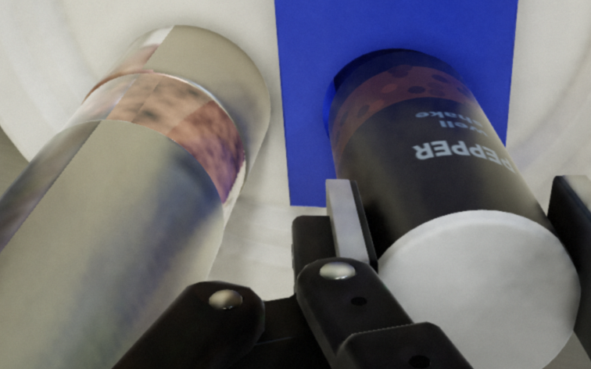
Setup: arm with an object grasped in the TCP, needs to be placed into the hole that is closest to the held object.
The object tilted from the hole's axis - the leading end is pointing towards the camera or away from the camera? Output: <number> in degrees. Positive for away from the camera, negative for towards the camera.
7
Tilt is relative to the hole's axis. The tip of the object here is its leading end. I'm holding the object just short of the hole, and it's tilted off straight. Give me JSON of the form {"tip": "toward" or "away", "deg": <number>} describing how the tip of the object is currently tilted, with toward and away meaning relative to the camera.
{"tip": "away", "deg": 7}
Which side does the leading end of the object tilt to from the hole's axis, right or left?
Left
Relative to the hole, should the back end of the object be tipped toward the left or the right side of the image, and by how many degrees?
Toward the left side, 12 degrees
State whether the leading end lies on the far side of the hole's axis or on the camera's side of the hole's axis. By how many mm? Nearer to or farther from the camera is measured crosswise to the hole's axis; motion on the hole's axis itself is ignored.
Camera's side, 3.5 mm
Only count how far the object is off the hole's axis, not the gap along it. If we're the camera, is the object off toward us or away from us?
toward us
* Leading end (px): [400, 120]
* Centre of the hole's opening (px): [396, 117]
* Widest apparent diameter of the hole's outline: 151 px
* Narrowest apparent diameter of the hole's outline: 131 px
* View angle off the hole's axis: 29 degrees
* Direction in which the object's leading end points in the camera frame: [-0.03, -0.45, 0.89]
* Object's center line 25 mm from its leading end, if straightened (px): [393, 169]
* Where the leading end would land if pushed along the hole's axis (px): [402, 107]
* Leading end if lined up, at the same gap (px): [394, 130]
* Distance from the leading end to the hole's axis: 3.7 mm
